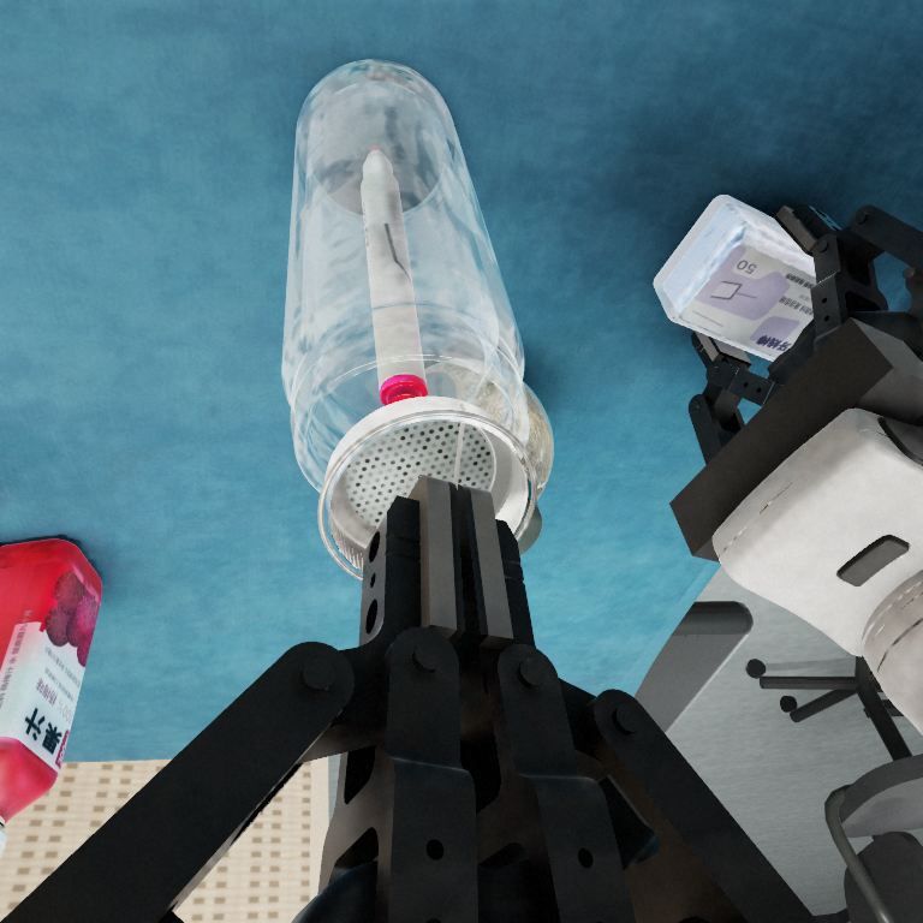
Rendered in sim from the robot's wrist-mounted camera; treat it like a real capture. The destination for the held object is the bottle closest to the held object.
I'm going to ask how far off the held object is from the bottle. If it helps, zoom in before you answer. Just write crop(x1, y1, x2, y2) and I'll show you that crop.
crop(170, 170, 580, 580)
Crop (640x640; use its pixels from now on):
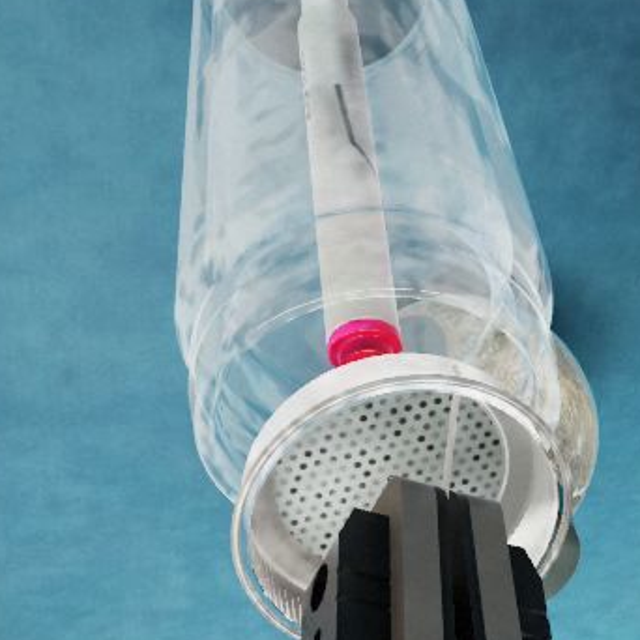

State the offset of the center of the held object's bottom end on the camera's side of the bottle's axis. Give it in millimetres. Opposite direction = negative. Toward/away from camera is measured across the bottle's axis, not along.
-0.6

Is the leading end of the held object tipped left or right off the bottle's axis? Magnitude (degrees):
Left, 7 degrees

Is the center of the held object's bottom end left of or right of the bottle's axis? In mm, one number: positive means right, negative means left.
+0.5

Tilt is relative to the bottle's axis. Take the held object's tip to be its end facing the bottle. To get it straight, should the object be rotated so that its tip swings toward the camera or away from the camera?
Toward the camera

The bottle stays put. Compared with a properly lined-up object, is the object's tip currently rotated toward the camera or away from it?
The tip is rotated 12° away from the camera.
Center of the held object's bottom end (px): [390, 477]
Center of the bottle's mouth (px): [381, 431]
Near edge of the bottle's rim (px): [364, 299]
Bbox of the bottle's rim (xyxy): [211, 299, 545, 536]
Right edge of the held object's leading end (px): [525, 450]
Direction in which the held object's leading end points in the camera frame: [-0.23, -0.54, 0.81]
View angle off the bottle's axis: 45 degrees
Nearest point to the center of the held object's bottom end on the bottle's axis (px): [386, 475]
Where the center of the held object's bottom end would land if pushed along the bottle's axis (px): [384, 433]
